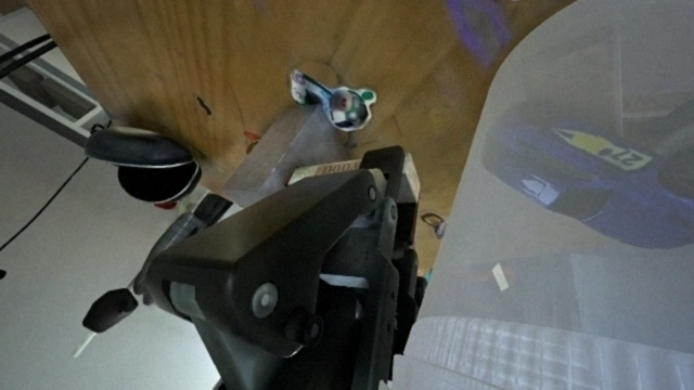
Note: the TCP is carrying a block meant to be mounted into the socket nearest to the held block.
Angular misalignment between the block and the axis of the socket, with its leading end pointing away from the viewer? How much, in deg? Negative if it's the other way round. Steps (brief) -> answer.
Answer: Leading end at (301,188)
50 mm back along its center line: (369,182)
If it were straight, that would be at (366,191)
The difference has a component of 2.8 px away from the viewer
At about 0.85 px/mm, that's 2.8 / 0.85 = 3.3 mm
Its back end leans asin(3.3 / 50) = 4° that way, so its leading end points toward the viewer
=> -4

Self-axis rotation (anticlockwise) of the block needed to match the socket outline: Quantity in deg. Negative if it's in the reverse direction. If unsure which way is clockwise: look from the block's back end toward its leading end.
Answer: +1

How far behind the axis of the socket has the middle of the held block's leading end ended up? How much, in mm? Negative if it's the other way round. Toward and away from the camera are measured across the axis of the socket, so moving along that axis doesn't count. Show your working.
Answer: Leading end at (301,188), socket at (302,188)
Gap along the axis ≈ 1.6 mm
Pushed straight in, it lands at (299,188)
Its miss has a component of 2.6 px toward the viewer
Scale that way ≈ 1.04 px/mm
Offset = 2.6 / 1.04 = 2.5 mm
=> -2.5
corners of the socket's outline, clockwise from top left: (297,165), (317,190), (307,210), (284,185)
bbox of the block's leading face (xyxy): [286, 167, 314, 207]
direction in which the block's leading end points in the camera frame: [-0.87, 0.05, 0.50]
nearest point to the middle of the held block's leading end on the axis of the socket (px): (304,188)
